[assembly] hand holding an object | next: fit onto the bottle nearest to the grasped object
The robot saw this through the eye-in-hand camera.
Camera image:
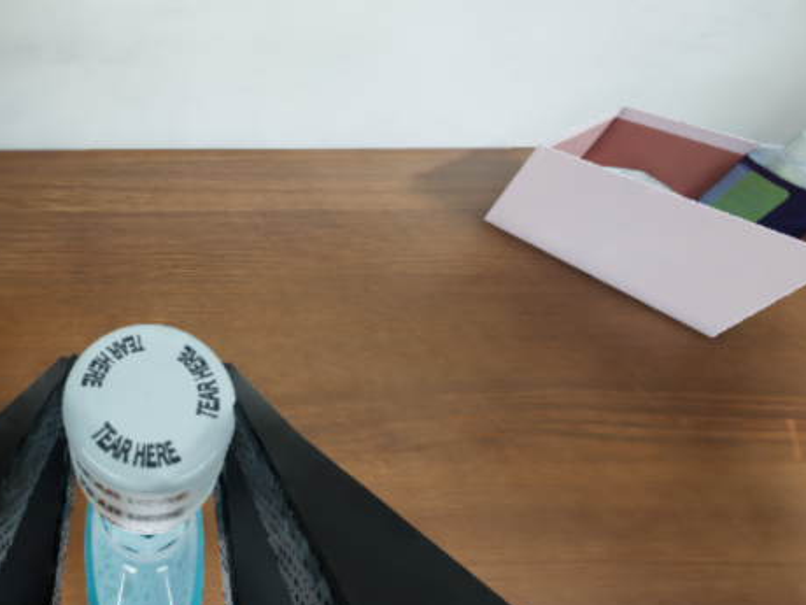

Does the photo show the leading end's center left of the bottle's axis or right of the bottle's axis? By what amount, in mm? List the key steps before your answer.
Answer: Leading end at (146, 455), bottle at (145, 487)
Gap along the axis ≈ 20.9 mm
Pushed straight on, it lands at (145, 485)
Its miss has a component of 0.6 px left
Scale that way ≈ 3.69 px/mm
Offset = 0.6 / 3.69 = 0.2 mm
So: 0.2 mm left
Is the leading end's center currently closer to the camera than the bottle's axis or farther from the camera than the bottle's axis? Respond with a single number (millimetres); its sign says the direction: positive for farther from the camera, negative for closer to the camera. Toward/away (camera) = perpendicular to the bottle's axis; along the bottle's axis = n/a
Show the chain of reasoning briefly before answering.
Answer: Leading end at (146, 455), bottle at (145, 487)
Gap along the axis ≈ 20.9 mm
Pushed straight on, it lands at (145, 485)
Its miss has a component of 1.4 px farther from the camera
Scale that way ≈ 4.02 px/mm
Offset = 1.4 / 4.02 = 0.3 mm
So: 0.3
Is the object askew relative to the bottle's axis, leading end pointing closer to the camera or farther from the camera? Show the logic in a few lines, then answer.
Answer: Leading end at (146, 455)
30 mm back along its center line: (148, 399)
If it were straight, that would be at (149, 391)
The difference has a component of 7.7 px closer to the camera
At about 5.08 px/mm, that's 7.7 / 5.08 = 1.5 mm
Its top leans asin(1.5 / 30) = 3° that way, so its leading end points farther from the camera
So: farther
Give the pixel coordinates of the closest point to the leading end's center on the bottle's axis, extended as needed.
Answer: (146, 457)
